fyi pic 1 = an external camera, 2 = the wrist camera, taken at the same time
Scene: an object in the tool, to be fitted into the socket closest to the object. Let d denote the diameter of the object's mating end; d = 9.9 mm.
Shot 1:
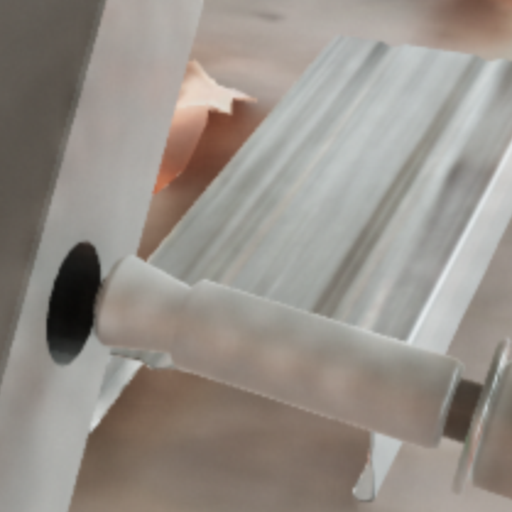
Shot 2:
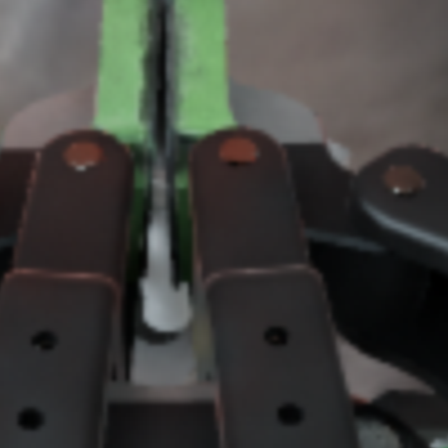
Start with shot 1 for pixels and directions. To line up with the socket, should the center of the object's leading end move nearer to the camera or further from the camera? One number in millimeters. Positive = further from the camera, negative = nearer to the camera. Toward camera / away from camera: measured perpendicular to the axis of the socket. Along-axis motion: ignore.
3

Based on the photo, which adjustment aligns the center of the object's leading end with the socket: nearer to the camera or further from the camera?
further

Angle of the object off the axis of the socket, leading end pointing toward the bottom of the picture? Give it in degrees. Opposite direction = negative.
-6

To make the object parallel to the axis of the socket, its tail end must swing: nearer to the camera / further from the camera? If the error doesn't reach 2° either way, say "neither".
nearer

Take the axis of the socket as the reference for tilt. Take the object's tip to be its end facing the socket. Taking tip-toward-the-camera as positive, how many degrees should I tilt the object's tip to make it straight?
-6 degrees
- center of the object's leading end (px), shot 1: (101, 295)
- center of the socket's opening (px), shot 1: (74, 303)
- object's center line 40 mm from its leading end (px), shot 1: (471, 413)
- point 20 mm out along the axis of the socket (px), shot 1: (249, 341)
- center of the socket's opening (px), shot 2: (157, 316)
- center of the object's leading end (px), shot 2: (167, 317)
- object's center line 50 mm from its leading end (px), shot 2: (164, 147)
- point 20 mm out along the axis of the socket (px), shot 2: (162, 268)
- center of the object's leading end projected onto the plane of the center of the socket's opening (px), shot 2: (166, 326)
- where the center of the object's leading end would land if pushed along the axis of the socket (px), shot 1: (67, 288)
